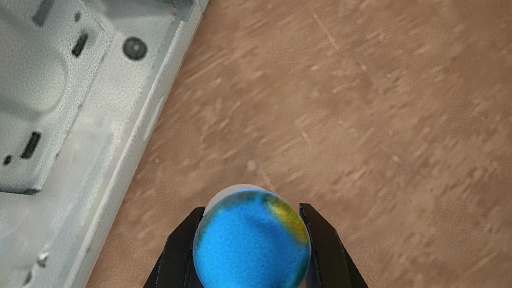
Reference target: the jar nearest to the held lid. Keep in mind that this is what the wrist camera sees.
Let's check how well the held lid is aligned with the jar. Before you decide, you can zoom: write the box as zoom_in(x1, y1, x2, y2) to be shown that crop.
zoom_in(170, 78, 380, 288)
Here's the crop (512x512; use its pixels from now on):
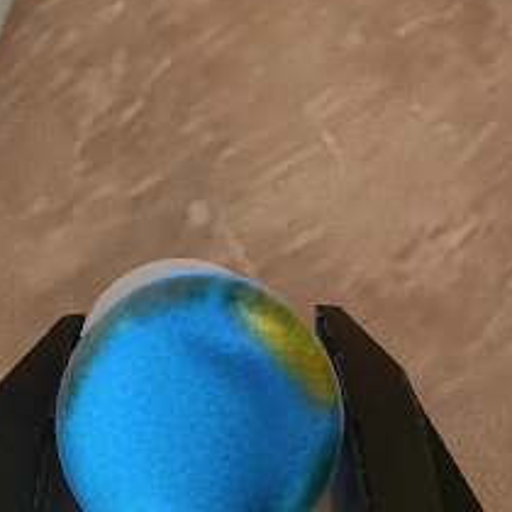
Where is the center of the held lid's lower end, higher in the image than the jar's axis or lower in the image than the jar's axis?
Lower
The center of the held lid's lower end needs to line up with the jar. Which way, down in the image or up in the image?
Up
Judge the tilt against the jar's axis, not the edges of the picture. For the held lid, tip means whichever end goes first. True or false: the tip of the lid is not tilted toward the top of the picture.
False
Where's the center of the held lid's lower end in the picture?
[201, 396]
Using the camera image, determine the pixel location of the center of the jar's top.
[173, 363]
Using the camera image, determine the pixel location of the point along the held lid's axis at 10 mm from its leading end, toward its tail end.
[200, 410]
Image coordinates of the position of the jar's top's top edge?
[174, 263]
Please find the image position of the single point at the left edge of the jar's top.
[74, 363]
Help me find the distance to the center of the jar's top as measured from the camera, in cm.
13.5 cm
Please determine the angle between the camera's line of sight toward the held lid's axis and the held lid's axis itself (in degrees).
10
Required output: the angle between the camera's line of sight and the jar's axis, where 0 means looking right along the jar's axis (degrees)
3
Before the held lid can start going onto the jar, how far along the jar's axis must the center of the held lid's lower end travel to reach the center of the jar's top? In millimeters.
Can't tell exactly when looking along the axis: probably 0 to 10 mm. A side view would help.
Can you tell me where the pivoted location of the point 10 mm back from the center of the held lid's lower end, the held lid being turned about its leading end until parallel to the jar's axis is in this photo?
[199, 400]
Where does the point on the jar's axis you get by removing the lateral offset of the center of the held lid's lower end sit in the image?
[172, 363]
